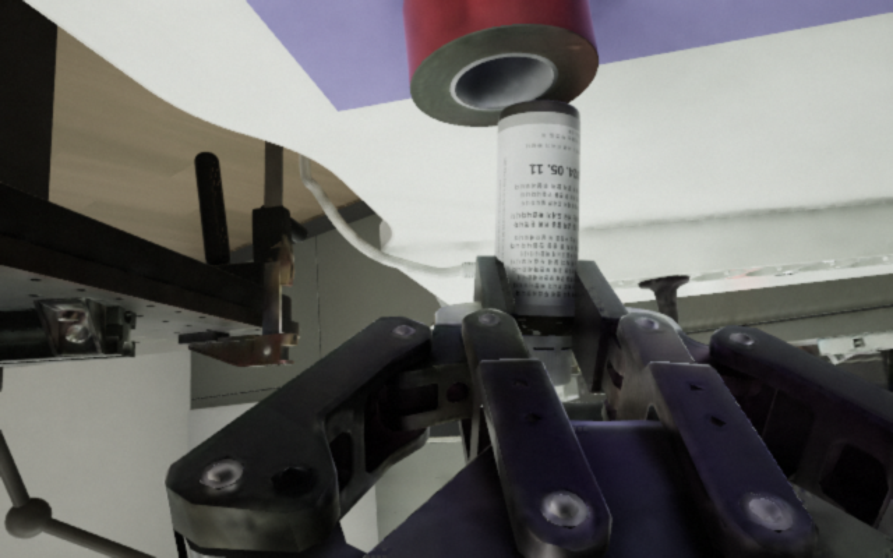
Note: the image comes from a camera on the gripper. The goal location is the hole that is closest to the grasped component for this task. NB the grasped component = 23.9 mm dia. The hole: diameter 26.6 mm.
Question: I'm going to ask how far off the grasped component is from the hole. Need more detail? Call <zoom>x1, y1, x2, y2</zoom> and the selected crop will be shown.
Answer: <zoom>220, 0, 740, 520</zoom>
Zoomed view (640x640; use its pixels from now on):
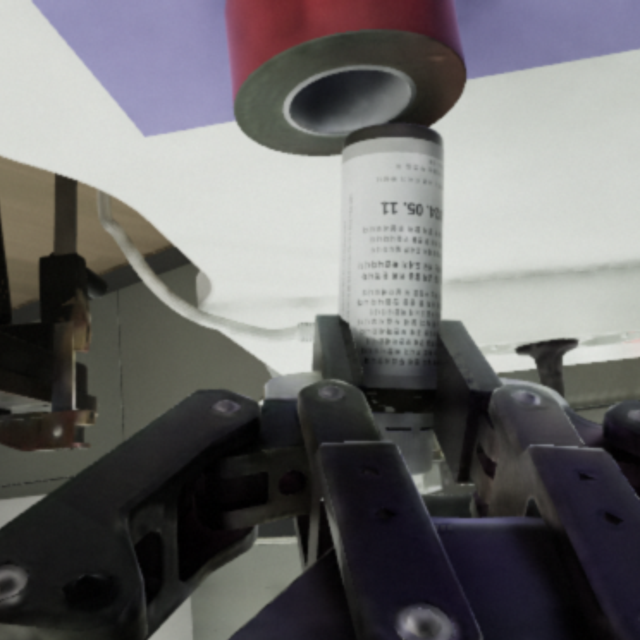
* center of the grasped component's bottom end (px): (392, 138)
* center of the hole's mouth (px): (349, 104)
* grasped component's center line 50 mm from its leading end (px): (388, 348)
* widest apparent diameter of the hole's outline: 121 px
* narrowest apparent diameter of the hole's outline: 61 px
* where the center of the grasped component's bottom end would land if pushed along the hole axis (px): (390, 121)
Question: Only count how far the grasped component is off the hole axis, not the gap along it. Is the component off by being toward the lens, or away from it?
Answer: Away from the lens, 11 mm.
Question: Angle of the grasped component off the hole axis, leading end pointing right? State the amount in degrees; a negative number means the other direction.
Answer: 8
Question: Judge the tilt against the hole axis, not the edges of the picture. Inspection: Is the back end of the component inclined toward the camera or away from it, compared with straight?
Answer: The back end is inclined 8° away from the camera.
